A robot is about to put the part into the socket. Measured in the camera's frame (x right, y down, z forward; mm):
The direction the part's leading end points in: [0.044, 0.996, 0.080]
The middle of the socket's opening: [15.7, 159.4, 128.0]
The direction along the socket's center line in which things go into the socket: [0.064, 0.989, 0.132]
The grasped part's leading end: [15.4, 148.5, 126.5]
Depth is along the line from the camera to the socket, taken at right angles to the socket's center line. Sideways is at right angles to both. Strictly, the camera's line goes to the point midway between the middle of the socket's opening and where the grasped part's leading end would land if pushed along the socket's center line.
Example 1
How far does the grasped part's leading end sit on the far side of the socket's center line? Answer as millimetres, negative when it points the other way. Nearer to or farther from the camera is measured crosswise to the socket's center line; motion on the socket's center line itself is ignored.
0
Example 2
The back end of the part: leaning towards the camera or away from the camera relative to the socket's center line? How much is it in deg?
away, 3°
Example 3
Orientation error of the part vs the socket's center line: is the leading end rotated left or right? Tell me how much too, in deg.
left, 1°
